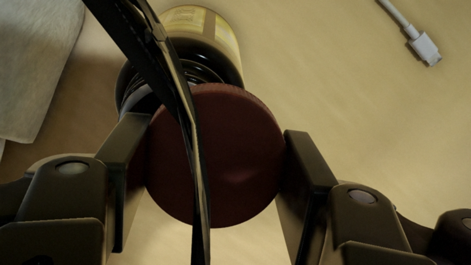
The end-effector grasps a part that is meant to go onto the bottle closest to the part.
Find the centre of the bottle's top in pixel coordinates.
(174, 133)
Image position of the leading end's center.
(214, 150)
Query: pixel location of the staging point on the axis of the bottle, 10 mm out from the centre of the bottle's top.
(170, 149)
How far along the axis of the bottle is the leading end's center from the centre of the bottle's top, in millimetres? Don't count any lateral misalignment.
7 mm
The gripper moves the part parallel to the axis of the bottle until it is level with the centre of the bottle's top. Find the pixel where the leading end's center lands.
(214, 139)
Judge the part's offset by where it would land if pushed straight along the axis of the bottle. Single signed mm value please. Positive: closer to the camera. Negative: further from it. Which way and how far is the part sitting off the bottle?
-1
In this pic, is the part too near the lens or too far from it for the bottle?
Too far
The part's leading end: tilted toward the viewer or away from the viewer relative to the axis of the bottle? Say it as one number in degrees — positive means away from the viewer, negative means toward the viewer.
+11
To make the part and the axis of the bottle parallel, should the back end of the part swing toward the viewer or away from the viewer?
away
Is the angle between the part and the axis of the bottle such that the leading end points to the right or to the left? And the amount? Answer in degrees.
right, 1°
